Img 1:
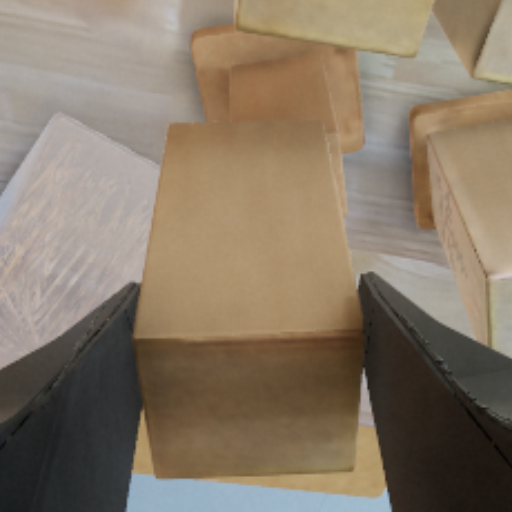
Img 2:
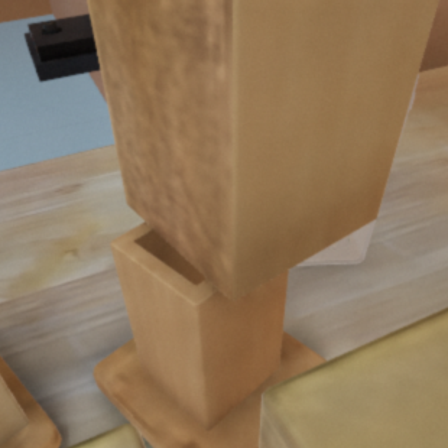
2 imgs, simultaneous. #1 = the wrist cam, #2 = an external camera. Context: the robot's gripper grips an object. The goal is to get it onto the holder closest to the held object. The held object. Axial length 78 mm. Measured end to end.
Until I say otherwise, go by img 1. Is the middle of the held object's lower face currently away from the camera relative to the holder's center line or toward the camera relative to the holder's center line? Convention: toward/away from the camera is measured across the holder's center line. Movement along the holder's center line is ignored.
Toward
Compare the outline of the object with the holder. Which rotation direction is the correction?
Counterclockwise
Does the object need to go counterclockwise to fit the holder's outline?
Yes
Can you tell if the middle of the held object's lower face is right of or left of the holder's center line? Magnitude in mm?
12 mm left
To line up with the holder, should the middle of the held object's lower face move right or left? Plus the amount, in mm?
12 mm right
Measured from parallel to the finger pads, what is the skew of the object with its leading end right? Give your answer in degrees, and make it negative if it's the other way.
-1
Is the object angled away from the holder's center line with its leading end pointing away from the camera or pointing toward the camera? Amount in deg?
1 deg away
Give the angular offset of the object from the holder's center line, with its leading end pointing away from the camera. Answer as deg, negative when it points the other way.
+1
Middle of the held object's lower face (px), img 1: (248, 185)
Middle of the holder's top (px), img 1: (290, 183)
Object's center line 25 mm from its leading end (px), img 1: (249, 240)
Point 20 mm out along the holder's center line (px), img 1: (295, 227)
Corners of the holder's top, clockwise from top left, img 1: (227, 147), (339, 131), (349, 217), (245, 232)
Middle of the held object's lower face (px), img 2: (246, 210)
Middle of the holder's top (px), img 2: (199, 238)
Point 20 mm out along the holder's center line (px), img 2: (193, 161)
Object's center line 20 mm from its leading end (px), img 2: (248, 131)
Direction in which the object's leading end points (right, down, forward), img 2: [0.06, 0.71, 0.70]
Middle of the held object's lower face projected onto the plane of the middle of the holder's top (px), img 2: (246, 221)
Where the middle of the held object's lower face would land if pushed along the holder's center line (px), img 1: (248, 178)
